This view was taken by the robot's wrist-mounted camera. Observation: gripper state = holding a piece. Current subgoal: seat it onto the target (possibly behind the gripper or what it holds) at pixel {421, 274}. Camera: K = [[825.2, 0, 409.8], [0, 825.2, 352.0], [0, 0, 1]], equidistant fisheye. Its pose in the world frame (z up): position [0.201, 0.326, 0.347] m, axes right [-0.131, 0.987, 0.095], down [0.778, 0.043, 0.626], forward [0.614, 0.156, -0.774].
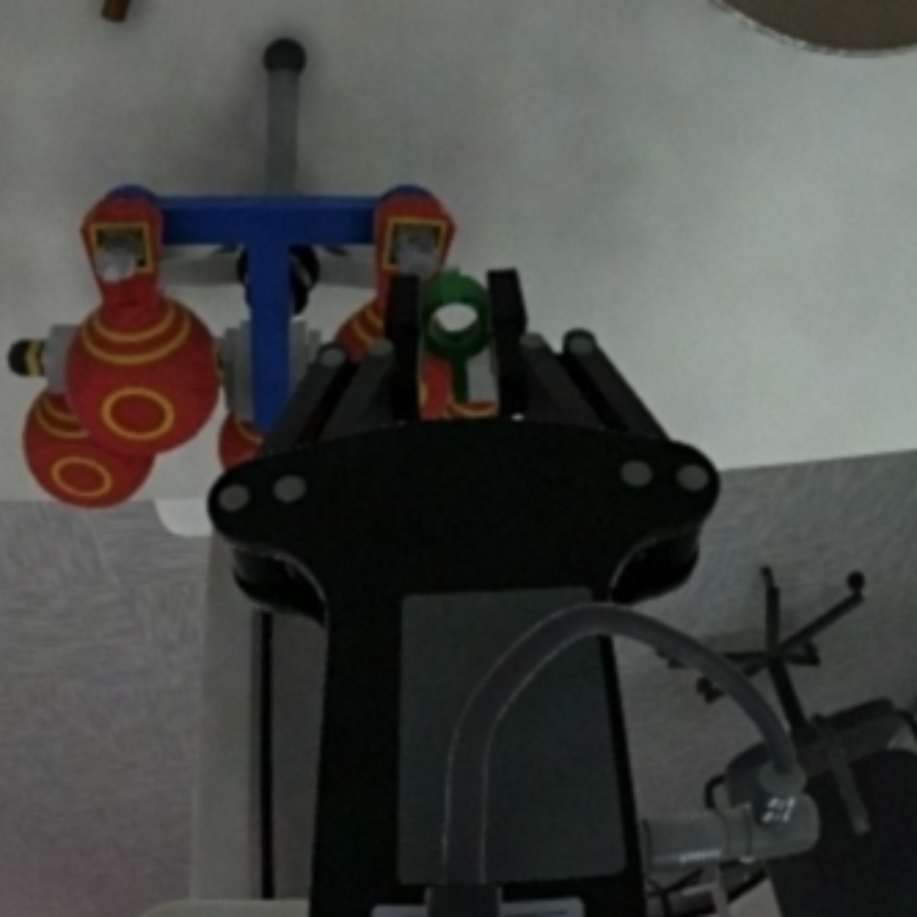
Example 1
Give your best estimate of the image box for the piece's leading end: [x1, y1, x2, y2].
[415, 272, 490, 338]
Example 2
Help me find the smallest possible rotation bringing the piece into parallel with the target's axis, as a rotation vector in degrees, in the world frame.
[-6, 7, 0]
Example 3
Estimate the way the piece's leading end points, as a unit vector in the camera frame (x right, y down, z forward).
[0.00, -0.52, 0.85]
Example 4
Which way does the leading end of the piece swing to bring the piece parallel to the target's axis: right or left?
Left
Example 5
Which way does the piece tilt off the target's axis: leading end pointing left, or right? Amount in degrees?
Right, 4°
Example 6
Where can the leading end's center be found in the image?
[453, 306]
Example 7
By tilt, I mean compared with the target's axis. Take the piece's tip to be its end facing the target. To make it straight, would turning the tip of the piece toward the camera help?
Yes
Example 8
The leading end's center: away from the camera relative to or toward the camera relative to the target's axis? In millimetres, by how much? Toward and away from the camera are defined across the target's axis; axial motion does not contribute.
Toward, 2 mm
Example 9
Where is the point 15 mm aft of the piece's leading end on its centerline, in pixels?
[456, 338]
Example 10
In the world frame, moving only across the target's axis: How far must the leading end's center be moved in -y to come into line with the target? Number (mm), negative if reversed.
5
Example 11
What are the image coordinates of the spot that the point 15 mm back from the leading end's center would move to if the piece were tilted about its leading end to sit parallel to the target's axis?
[462, 345]
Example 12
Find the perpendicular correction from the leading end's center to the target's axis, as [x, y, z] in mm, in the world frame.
[3.5, -5.2, 0.0]
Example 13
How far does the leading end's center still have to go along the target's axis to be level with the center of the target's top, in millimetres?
19 mm
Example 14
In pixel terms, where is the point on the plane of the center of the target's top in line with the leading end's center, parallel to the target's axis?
[443, 264]
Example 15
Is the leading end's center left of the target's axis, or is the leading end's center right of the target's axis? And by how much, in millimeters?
Right, 6 mm
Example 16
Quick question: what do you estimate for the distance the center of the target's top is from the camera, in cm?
21.4 cm
